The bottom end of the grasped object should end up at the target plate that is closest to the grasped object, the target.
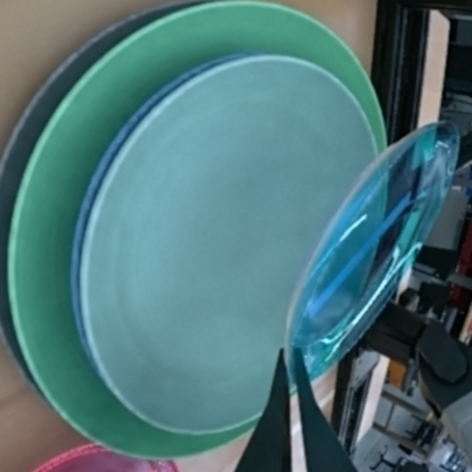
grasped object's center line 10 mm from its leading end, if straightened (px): [380, 254]
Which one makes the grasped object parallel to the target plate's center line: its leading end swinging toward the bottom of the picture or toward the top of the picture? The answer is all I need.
down
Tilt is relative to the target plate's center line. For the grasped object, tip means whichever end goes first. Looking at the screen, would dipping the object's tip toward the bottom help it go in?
Yes
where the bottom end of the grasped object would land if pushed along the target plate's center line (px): [325, 234]
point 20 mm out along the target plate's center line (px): [310, 276]
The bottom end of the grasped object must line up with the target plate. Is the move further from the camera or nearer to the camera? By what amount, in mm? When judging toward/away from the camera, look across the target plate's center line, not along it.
nearer, 30.4 mm
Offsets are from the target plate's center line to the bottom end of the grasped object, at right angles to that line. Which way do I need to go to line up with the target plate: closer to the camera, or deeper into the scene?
Closer to the camera.
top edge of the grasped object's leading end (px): [423, 150]
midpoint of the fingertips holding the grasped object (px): [292, 355]
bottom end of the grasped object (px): [364, 248]
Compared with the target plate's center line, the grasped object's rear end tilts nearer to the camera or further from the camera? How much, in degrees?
further, 9 deg
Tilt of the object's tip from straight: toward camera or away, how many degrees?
Toward, 9°
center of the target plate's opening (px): [279, 263]
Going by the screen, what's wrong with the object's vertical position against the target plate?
It's high
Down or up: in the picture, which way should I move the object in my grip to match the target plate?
down
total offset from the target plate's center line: 38.3 mm
